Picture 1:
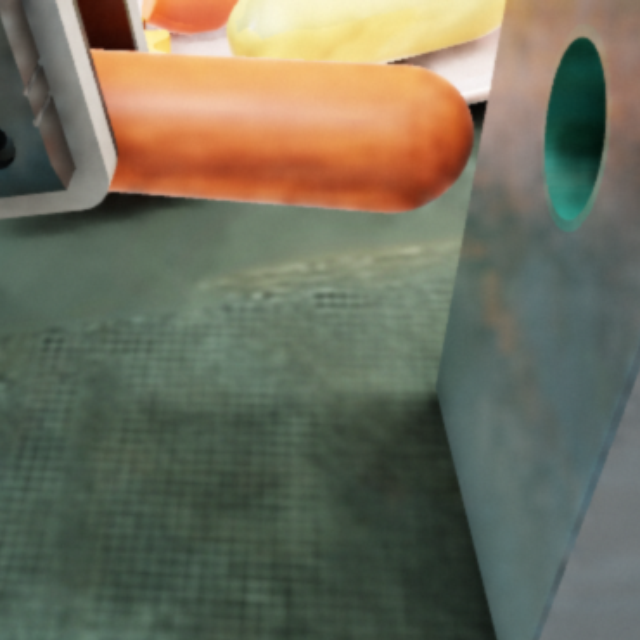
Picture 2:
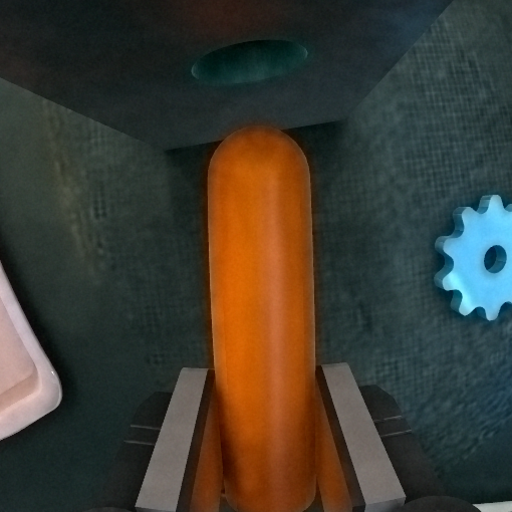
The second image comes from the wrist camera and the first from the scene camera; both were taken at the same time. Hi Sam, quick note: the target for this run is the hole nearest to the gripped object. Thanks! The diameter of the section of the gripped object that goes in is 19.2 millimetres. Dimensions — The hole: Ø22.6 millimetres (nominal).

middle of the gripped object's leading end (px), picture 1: (472, 145)
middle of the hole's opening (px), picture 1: (572, 130)
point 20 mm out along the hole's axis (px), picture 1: (410, 140)
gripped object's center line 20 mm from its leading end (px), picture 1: (317, 135)
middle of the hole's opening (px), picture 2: (249, 64)
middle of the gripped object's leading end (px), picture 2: (257, 126)
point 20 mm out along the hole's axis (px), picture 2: (267, 168)
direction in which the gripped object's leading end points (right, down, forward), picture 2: [-0.03, -0.99, 0.15]
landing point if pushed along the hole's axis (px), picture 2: (247, 67)
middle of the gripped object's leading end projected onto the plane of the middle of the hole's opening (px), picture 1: (569, 139)

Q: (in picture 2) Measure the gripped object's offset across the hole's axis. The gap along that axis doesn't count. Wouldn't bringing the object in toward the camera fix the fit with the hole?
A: Yes

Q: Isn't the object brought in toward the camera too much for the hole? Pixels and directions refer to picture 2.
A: No

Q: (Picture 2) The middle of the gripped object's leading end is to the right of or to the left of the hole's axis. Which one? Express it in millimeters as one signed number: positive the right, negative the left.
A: -0.5

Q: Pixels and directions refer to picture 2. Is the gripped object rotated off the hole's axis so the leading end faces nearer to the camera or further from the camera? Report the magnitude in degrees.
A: 4° further

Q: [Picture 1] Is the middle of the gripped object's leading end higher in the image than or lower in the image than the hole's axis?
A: lower

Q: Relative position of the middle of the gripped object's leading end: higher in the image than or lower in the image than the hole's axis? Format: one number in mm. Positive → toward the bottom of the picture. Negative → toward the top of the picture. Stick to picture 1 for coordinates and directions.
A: 1.1

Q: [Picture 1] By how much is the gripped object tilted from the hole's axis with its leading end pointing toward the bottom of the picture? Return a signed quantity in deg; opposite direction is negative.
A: 7

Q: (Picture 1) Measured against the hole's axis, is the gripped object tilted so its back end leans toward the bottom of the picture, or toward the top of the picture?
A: up
